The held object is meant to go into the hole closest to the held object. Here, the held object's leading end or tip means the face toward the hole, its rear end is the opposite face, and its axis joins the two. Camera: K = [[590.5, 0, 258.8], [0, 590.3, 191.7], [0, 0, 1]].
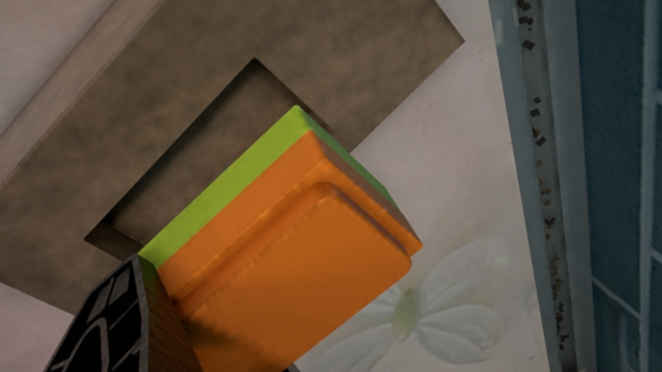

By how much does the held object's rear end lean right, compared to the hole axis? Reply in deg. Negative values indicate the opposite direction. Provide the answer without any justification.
-5

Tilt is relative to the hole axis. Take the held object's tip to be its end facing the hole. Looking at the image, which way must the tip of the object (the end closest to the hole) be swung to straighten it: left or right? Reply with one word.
left

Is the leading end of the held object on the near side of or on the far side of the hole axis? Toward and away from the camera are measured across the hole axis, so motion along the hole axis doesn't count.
Near side

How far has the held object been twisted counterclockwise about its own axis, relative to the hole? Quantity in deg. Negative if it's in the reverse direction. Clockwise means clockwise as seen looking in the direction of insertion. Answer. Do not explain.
0

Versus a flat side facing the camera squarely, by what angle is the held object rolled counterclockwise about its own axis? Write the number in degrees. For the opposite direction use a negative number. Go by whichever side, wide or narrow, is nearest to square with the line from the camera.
33
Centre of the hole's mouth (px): [210, 184]
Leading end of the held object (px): [235, 245]
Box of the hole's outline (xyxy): [82, 56, 334, 289]
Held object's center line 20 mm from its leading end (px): [252, 311]
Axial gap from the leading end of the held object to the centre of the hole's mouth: 29 mm
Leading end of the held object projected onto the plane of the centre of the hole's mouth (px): [207, 177]
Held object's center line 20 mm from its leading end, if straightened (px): [261, 308]
